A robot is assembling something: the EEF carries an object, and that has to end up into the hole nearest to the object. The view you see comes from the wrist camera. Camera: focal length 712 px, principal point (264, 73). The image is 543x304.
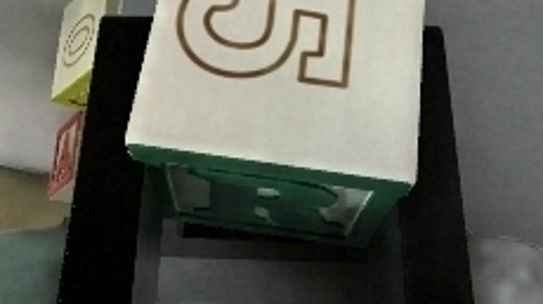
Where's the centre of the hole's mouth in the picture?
(283, 141)
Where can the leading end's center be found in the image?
(273, 133)
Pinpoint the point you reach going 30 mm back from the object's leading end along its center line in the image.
(286, 36)
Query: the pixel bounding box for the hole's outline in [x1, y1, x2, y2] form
[175, 49, 389, 245]
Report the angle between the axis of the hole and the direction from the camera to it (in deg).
21 degrees
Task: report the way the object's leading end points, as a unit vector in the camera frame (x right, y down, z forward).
[-0.03, 0.44, 0.90]
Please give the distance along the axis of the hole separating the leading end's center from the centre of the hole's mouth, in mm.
5 mm
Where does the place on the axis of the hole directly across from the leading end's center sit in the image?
(286, 129)
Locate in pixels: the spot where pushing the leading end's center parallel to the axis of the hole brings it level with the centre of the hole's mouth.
(271, 146)
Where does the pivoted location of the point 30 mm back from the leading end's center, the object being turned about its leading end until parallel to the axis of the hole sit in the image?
(289, 34)
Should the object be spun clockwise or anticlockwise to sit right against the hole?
anticlockwise
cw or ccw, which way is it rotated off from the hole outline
cw
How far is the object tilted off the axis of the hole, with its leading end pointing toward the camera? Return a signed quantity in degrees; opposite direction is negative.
-1
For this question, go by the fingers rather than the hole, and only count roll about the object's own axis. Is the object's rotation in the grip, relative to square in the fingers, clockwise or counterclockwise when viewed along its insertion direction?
Clockwise
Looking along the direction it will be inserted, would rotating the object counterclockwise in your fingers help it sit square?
Yes
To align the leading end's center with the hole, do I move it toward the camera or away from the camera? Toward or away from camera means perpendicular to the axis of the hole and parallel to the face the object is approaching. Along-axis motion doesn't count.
Away
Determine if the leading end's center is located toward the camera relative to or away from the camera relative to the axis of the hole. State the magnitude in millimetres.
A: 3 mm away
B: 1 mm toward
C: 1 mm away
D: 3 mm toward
B
